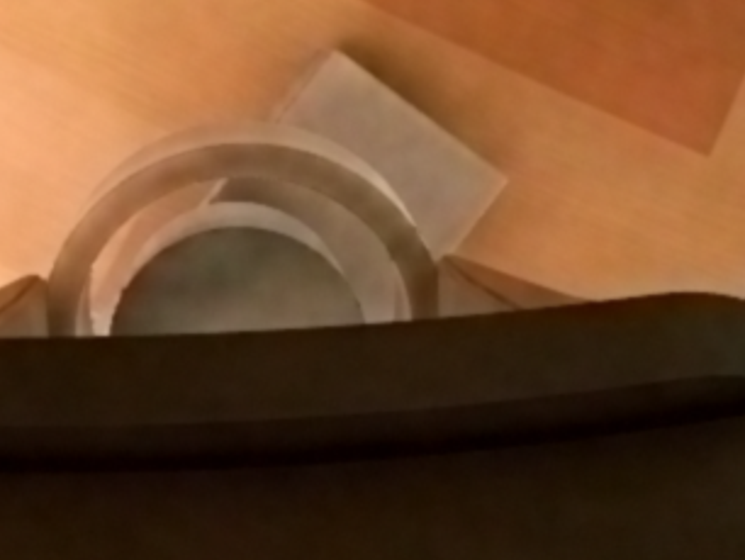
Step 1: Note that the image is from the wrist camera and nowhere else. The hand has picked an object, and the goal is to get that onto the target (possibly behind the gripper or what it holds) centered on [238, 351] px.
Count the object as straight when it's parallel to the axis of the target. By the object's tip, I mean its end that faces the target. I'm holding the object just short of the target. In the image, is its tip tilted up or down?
Up

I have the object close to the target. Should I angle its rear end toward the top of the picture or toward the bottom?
Top

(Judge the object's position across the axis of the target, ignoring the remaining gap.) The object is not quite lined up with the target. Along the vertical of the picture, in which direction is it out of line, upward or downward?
Upward

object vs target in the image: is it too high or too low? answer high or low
high

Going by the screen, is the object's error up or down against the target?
The error is up on the screen.
